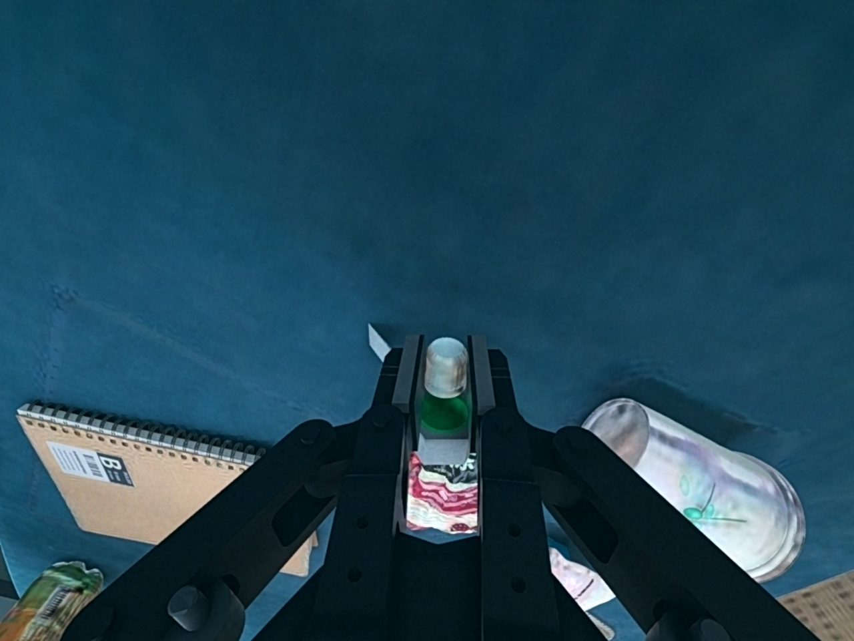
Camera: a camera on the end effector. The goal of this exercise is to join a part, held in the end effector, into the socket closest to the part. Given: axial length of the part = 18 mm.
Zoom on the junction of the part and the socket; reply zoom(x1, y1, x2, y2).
zoom(360, 290, 530, 460)
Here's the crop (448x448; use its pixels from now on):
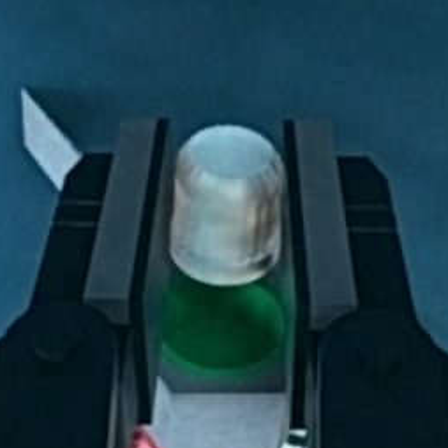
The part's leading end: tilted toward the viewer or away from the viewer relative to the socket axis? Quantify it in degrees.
away, 1.1 degrees
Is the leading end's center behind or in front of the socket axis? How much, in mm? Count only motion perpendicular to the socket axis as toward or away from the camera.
in front, 2.1 mm
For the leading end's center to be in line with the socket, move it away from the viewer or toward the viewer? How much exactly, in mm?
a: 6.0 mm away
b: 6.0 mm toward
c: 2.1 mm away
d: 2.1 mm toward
c
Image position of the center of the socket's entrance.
(221, 319)
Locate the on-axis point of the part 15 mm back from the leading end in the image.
(230, 166)
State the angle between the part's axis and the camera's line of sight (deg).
46.2 degrees
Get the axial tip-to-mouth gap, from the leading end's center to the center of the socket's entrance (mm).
17.6 mm
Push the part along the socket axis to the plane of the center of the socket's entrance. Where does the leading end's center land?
(217, 329)
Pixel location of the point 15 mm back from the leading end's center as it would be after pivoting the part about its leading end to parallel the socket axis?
(232, 165)
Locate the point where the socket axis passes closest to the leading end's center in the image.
(228, 236)
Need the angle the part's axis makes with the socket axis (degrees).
1.5 degrees
